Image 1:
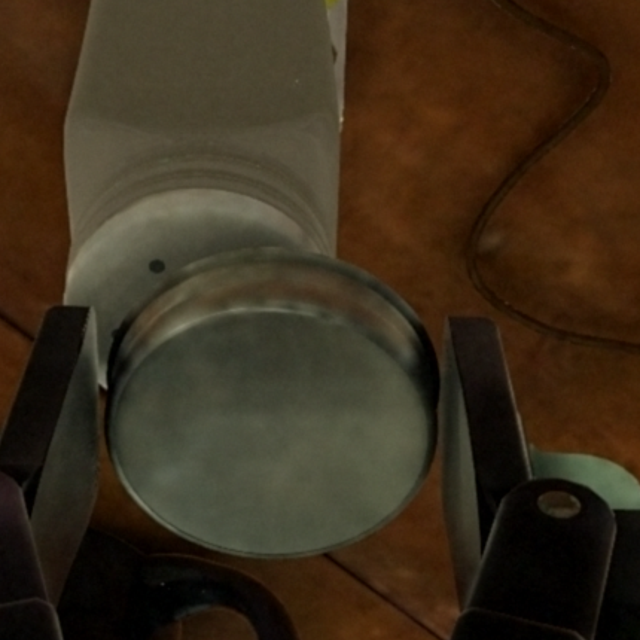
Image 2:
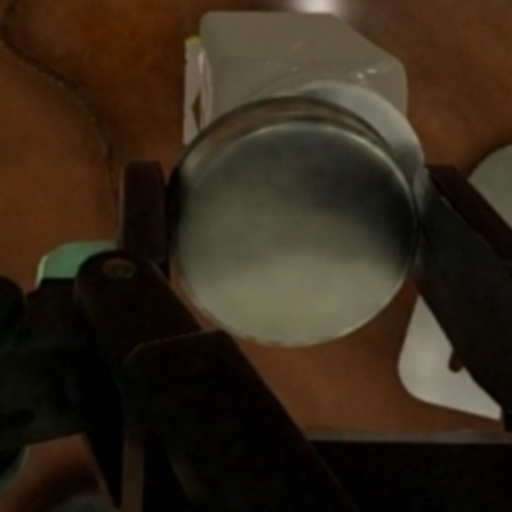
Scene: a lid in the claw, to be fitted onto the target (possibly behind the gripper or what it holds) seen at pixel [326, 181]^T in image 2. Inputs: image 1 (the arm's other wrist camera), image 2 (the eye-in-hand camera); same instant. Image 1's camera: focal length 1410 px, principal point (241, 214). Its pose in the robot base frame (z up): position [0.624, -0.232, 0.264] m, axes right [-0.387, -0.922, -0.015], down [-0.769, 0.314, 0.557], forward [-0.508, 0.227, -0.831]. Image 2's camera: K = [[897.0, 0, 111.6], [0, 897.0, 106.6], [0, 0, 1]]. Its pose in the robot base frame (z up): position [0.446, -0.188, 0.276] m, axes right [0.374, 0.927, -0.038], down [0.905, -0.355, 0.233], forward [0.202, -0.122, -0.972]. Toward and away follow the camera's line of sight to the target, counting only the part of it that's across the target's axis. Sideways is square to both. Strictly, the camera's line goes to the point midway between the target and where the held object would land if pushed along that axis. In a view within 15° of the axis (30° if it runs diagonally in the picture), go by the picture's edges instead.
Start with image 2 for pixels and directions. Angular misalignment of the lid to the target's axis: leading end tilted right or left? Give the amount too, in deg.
0.2 deg left
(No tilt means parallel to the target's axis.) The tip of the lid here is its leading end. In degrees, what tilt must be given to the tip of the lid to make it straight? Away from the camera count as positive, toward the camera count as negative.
+2.9°
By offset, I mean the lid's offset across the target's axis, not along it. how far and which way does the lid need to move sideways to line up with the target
9.9 mm right
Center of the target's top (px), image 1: (197, 321)
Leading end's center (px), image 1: (272, 384)
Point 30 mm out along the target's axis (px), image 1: (188, 468)
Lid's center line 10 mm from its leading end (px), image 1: (270, 433)
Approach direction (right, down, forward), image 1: [0.01, -0.56, 0.83]
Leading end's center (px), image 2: (283, 212)
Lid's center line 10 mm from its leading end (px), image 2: (293, 235)
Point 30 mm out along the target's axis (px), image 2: (361, 238)
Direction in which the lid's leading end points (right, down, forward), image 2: [0.01, -0.27, 0.96]
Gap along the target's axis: 15.2 mm
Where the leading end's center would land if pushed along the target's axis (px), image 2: (272, 186)
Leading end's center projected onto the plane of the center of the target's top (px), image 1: (271, 315)
